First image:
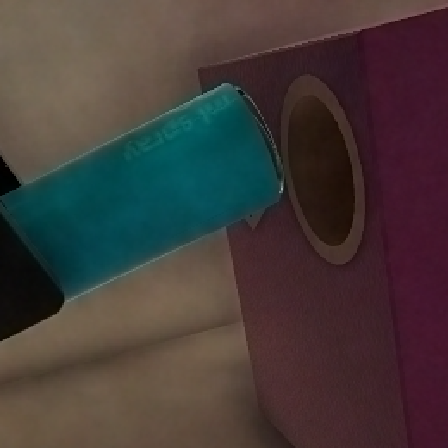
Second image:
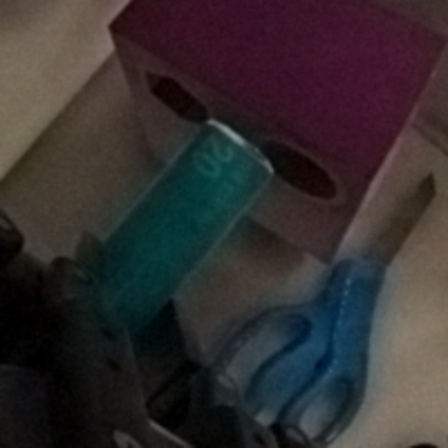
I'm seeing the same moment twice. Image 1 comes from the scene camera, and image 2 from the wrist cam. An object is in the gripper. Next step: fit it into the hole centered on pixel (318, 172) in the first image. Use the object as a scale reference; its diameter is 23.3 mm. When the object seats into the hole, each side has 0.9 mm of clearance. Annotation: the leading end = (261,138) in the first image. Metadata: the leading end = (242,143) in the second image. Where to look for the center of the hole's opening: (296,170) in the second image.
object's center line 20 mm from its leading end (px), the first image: (159,188)
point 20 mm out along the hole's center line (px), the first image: (201,203)
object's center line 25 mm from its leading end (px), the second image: (182,217)
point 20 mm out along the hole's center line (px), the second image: (255,231)
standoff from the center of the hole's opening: 0.3 cm
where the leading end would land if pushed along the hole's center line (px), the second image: (249,133)
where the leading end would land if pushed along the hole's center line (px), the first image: (279,133)

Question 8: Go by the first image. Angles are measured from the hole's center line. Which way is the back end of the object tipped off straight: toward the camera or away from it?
The back end is tipped away from the camera.

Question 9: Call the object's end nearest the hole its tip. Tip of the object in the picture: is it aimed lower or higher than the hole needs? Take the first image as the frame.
higher

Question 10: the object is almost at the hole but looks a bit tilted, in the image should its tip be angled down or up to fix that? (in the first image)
its tip should be angled down.

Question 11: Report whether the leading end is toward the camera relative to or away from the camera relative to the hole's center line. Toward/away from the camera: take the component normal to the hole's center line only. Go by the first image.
away
